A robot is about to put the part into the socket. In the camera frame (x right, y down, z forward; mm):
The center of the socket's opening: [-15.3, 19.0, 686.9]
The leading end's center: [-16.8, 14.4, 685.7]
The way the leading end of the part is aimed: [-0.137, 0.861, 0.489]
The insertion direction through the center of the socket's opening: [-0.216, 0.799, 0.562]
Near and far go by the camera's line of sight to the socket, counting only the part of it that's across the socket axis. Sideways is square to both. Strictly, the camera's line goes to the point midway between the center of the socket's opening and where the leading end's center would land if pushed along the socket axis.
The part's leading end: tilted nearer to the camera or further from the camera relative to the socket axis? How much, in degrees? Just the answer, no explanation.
5 degrees nearer
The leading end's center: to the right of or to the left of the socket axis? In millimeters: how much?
2.7 mm left
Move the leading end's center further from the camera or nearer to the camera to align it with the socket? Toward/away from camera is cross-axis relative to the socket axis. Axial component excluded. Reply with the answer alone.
nearer
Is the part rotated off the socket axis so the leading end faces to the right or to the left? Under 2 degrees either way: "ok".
right
